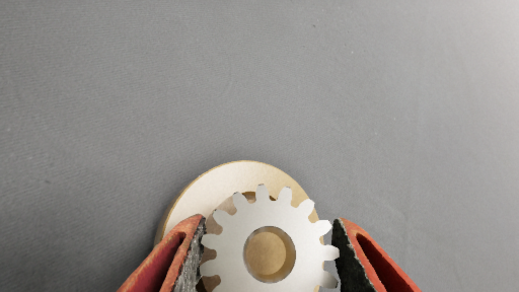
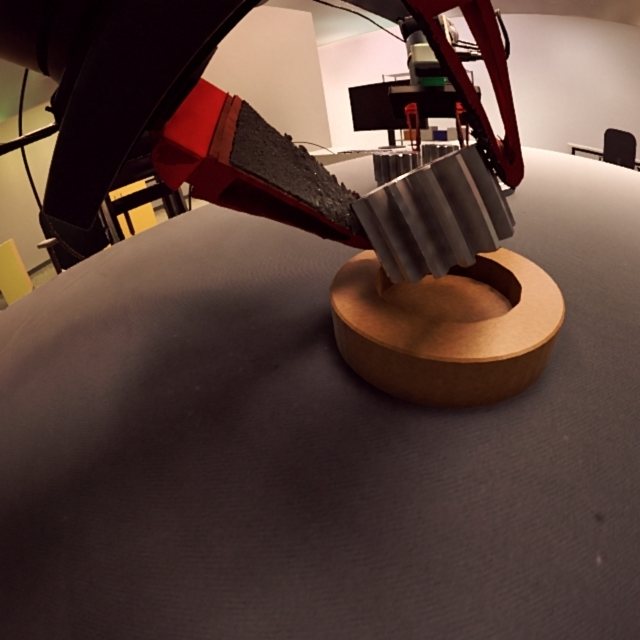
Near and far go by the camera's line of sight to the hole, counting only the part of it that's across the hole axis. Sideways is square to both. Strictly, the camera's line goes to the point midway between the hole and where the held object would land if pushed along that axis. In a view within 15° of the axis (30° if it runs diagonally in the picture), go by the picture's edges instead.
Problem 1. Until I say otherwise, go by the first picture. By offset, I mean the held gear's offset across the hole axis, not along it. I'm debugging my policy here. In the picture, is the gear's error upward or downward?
Downward

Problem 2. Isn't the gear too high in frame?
No

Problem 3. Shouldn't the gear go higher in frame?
Yes

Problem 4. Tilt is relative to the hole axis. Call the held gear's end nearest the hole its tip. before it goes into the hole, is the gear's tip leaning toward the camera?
no
